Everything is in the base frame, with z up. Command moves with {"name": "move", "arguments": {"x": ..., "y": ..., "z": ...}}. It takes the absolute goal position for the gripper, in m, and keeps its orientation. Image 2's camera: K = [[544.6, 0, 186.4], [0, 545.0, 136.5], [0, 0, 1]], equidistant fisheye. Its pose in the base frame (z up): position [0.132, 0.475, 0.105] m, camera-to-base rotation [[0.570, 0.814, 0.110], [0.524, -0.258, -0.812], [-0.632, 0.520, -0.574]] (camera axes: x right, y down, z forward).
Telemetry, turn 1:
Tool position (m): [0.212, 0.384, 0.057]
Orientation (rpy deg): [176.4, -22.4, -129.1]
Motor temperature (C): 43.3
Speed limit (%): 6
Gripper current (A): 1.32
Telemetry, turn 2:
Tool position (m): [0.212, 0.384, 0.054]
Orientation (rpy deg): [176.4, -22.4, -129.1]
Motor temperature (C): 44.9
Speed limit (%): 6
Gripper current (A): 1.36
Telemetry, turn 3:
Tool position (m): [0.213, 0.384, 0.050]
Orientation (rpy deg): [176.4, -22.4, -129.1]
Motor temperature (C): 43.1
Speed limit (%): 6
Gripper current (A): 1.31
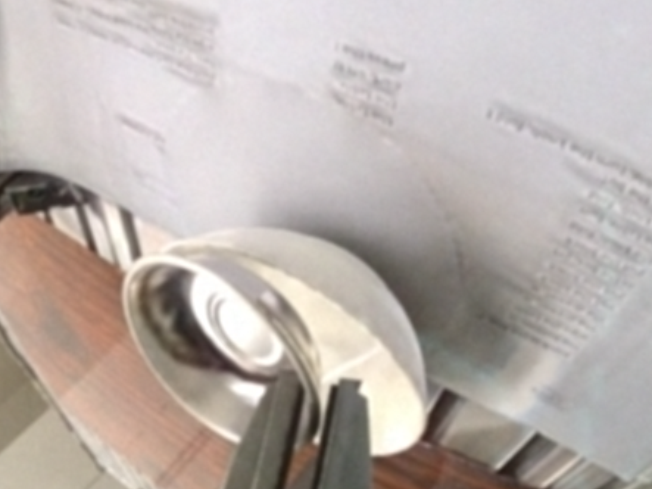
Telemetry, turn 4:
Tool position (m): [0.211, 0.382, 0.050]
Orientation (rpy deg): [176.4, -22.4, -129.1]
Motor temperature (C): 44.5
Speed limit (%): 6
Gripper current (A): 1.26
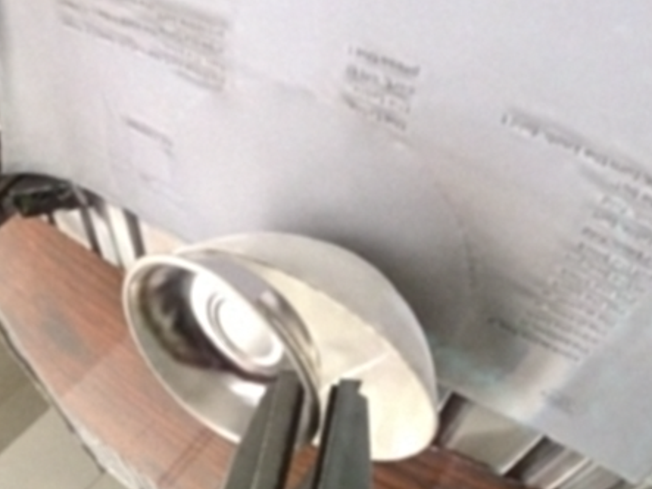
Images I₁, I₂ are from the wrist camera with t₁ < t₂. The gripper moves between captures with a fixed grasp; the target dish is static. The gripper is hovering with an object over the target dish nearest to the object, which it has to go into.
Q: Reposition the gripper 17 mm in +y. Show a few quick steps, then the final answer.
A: Now at [0.211, 0.382, 0.050]
Move by [0.000, 0.017, 0.000]
x: 0.211 + 0.000 = 0.211
y: 0.382 + 0.017 = 0.399
z: 0.050 + 0.000 = 0.050
Answer: {"name": "move", "arguments": {"x": 0.211, "y": 0.399, "z": 0.050}}
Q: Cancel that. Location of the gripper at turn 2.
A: [0.212, 0.384, 0.054]
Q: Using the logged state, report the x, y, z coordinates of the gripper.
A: [0.211, 0.382, 0.050]
